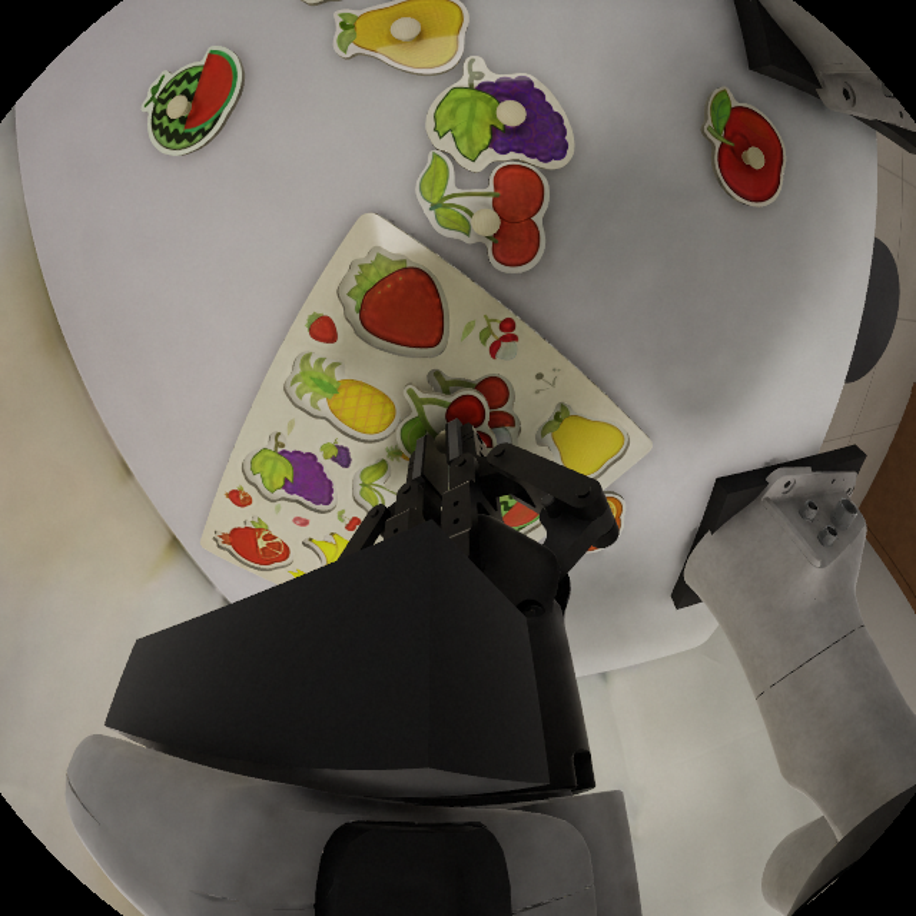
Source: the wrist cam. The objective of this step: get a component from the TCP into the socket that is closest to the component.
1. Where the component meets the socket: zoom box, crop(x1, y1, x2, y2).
crop(280, 310, 540, 570)
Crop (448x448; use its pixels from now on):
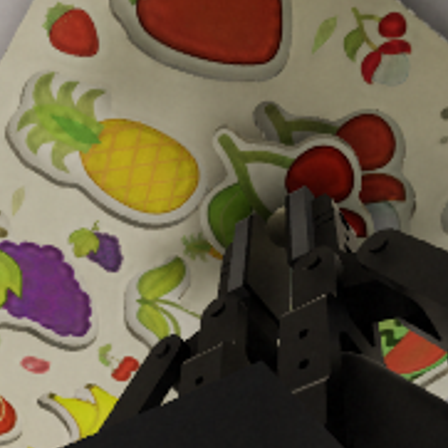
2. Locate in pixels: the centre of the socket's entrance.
(329, 196)
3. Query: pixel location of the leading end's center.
(288, 220)
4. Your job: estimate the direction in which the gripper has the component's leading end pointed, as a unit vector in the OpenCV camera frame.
[0.00, -0.55, 0.84]
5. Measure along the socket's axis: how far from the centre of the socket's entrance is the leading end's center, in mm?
3.6 mm
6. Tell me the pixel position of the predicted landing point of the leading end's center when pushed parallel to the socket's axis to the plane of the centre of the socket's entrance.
(287, 214)
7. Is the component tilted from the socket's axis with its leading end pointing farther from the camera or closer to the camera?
Farther
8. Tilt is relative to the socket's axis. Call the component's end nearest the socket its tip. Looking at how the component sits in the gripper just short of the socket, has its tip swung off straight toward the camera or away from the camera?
Its tip has swung 3.6° away from the camera.
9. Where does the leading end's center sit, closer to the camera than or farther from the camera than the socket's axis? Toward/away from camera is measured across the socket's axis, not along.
Farther
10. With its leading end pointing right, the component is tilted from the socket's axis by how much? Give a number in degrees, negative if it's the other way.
+2.1
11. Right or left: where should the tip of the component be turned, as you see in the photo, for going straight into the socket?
left
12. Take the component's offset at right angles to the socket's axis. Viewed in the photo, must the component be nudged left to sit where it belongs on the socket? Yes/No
No
